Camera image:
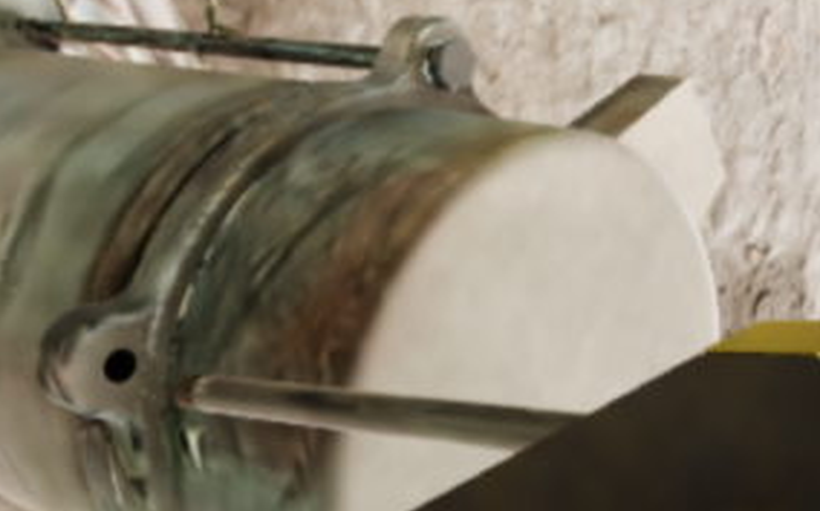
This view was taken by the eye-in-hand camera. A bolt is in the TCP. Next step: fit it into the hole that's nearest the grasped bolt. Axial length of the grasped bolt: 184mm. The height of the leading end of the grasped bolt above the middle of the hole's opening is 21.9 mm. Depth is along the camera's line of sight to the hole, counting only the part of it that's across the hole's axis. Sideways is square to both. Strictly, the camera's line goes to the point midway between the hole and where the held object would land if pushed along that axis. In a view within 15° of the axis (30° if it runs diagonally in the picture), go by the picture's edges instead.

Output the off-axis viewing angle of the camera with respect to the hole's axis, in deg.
33.1 degrees
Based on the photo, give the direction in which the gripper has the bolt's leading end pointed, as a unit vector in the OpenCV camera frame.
[-0.68, 0.07, 0.73]
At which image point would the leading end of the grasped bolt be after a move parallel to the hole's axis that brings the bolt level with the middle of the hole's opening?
(111, 363)
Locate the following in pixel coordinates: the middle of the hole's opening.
(120, 365)
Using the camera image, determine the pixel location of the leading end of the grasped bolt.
(186, 390)
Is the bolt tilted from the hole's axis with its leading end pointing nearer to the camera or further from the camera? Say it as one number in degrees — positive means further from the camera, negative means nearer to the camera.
+10.7
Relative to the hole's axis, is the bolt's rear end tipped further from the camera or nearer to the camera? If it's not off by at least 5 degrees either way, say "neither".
Nearer
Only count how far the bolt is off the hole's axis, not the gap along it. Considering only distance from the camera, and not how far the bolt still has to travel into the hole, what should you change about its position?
Move it farther from the camera
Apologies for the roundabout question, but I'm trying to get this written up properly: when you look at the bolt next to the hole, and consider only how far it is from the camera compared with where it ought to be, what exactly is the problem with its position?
It's too close to the camera
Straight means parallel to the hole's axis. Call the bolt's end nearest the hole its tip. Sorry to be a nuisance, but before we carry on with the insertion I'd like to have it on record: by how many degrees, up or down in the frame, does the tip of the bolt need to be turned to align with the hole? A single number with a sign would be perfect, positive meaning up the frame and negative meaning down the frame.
+5.6°
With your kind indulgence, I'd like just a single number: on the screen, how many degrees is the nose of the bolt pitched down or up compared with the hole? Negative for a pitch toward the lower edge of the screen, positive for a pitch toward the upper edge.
-5.6°
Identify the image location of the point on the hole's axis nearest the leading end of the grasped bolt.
(195, 392)
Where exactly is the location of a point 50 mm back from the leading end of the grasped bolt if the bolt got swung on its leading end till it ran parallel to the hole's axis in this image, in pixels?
(400, 467)
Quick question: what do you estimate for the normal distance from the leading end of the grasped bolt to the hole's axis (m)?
0.0018 m
